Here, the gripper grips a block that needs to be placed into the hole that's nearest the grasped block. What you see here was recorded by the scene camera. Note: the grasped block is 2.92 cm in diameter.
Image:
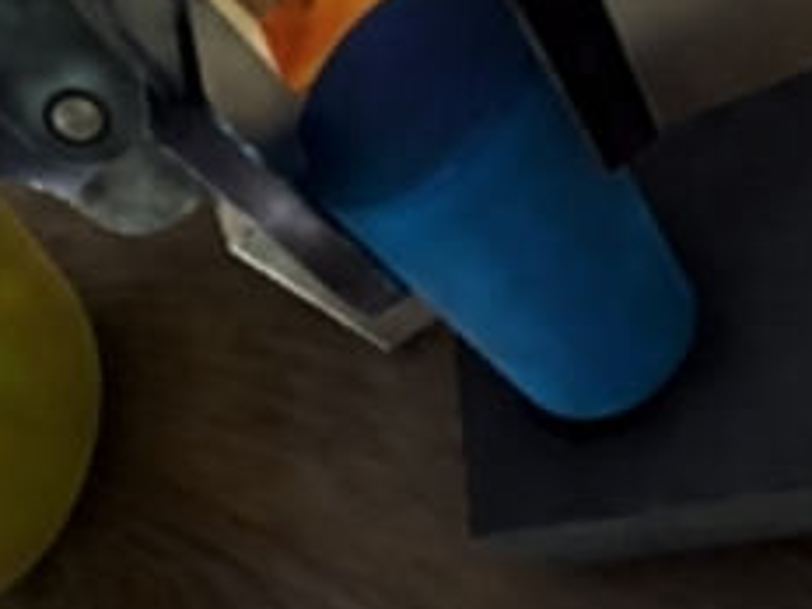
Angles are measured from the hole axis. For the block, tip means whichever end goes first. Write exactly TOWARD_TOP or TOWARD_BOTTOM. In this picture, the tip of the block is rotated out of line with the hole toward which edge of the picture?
TOWARD_BOTTOM
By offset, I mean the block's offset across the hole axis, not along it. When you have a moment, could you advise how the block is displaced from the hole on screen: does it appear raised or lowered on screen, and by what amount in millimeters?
Raised, 0.9 mm
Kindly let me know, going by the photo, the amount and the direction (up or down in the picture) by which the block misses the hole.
Up, 0.9 mm
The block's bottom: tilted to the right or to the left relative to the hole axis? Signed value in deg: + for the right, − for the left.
2
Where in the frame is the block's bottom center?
(599, 334)
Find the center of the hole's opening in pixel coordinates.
(588, 350)
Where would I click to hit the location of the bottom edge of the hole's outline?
(593, 438)
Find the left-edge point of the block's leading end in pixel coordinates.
(514, 354)
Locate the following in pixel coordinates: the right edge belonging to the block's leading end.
(696, 311)
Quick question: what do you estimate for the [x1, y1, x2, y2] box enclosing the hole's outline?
[502, 263, 684, 439]
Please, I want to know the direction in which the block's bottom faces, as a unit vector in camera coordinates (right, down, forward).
[0.57, 0.29, 0.77]
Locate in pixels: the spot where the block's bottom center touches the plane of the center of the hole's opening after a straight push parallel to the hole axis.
(606, 341)
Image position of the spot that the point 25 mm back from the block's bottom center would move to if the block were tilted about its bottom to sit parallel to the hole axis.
(544, 272)
